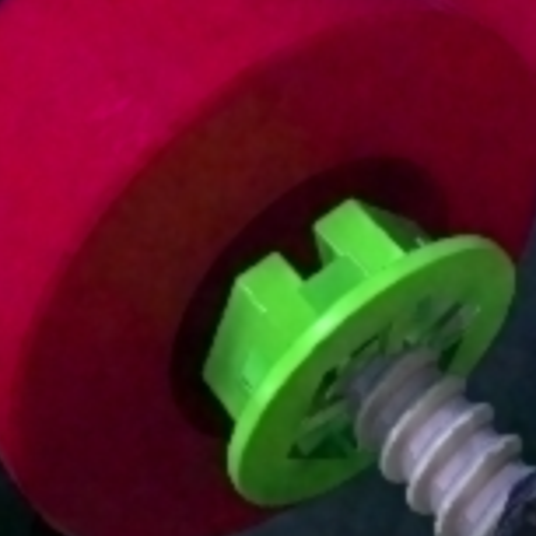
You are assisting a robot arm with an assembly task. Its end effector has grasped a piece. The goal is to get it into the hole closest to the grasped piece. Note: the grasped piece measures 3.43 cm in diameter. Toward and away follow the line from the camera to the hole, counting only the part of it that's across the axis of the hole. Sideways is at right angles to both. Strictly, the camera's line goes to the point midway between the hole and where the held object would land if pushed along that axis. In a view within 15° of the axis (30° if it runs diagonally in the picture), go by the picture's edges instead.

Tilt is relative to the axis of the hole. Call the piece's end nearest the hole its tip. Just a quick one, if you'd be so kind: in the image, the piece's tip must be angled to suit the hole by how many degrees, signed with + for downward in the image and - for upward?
+3.9°
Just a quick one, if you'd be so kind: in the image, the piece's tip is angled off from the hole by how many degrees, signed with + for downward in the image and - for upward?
-3.9°
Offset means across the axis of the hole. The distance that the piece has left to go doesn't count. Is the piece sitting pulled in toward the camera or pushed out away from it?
Pulled in toward the camera, 7.6 mm.
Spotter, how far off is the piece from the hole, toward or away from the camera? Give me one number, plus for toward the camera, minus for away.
+7.6 mm
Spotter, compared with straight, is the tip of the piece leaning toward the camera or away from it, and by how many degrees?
Toward the camera, 7.8°
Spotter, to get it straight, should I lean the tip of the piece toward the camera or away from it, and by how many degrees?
Away from the camera, 7.8°
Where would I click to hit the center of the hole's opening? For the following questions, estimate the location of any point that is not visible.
(320,302)
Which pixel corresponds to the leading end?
(309,293)
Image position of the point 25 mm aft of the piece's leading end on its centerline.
(467,473)
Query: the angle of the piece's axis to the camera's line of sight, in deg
63.4°
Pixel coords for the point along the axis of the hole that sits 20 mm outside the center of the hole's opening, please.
(439,419)
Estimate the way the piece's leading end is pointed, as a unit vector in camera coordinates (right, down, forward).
[-0.64, -0.62, 0.46]
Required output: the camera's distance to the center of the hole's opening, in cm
13.3 cm
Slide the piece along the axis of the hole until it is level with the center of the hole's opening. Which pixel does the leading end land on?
(290,275)
